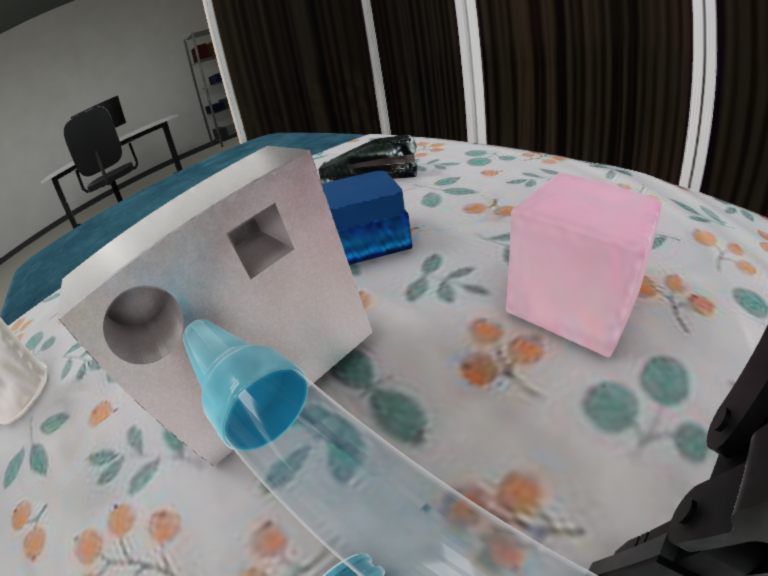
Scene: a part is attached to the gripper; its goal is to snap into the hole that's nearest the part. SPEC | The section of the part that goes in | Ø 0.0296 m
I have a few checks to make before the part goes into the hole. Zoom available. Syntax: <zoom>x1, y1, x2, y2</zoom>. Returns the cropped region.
<zoom>20, 120, 450, 550</zoom>
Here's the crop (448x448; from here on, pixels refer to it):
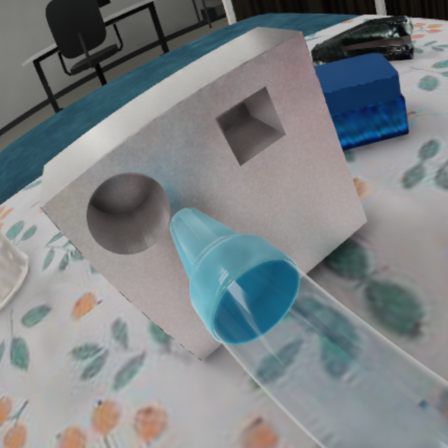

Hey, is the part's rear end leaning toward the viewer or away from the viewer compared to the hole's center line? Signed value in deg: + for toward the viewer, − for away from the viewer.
-7

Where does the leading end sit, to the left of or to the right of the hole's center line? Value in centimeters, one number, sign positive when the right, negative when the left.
1.68

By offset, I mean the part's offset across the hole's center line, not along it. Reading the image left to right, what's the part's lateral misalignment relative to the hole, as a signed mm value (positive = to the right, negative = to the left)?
+16.8 mm

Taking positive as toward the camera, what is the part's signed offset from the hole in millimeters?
-8.2 mm

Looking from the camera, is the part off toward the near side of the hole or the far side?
Far side

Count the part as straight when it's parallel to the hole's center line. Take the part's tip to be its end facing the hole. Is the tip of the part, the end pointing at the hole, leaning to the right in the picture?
No

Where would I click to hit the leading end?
[184, 222]

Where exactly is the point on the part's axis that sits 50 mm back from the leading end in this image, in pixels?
[268, 313]

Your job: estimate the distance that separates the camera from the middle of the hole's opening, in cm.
14.2 cm

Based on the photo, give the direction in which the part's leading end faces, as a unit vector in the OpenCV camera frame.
[-0.75, -0.41, 0.51]

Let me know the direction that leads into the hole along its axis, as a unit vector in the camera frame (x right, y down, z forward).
[-0.68, -0.35, 0.64]

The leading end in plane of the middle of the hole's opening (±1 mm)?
No

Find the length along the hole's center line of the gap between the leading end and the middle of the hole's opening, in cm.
0.83 cm

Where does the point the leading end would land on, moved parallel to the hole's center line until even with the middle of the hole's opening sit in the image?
[178, 211]

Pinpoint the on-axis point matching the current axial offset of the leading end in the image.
[133, 226]

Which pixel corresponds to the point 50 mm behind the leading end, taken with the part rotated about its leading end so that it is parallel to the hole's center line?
[247, 309]
